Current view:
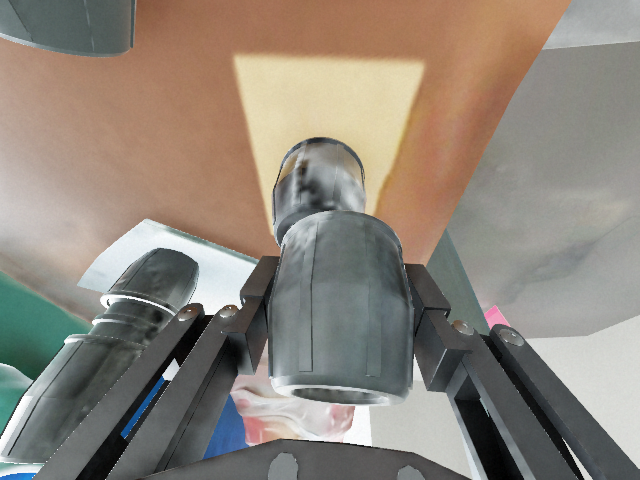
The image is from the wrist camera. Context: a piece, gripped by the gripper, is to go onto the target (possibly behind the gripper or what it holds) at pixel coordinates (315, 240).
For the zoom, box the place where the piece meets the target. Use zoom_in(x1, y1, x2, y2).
zoom_in(200, 170, 500, 470)
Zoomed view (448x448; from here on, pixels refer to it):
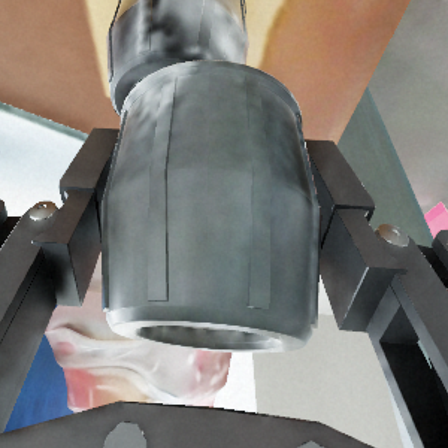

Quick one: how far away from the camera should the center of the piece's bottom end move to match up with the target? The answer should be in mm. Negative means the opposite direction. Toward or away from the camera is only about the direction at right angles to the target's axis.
-3

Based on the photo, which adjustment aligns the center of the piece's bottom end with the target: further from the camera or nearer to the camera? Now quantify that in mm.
3 mm nearer
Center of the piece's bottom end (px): [208, 127]
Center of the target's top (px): [172, 105]
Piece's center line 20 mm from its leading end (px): [207, 196]
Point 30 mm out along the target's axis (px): [161, 211]
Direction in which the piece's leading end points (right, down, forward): [0.07, -0.73, 0.68]
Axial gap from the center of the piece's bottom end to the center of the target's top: 5 mm
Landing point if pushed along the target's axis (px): [208, 114]
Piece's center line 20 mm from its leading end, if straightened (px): [209, 196]
